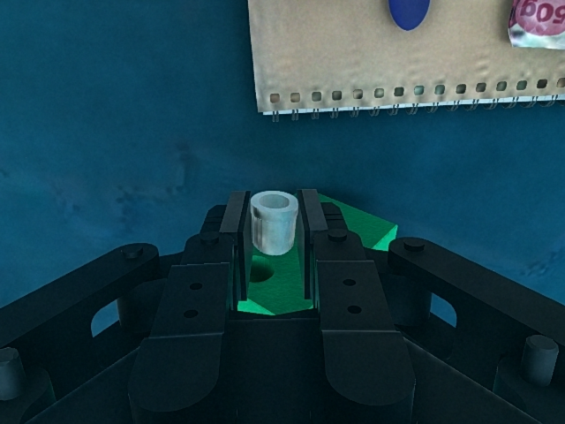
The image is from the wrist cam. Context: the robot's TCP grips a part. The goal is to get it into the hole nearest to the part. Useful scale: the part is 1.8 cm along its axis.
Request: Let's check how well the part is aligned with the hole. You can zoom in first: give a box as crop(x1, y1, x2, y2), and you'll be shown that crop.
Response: crop(180, 180, 360, 360)
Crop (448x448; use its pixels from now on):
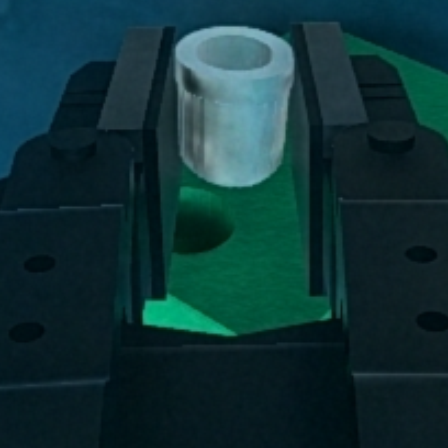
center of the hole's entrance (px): [183, 219]
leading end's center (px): [231, 164]
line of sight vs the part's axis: 57 degrees
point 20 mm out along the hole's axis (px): [184, 112]
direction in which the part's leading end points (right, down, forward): [-0.05, 0.88, 0.48]
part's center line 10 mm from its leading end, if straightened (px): [233, 105]
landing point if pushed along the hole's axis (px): [228, 258]
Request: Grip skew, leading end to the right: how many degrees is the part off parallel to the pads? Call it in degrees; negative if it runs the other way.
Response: -4
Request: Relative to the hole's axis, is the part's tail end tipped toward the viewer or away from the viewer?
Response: away
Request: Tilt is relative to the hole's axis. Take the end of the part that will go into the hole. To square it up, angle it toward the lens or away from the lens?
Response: Away from the lens
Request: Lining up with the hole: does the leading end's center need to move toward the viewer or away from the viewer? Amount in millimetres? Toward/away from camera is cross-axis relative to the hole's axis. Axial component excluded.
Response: 9 mm away
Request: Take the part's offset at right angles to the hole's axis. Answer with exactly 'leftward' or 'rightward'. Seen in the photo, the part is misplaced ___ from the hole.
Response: rightward
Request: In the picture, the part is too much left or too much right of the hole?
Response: Too much right
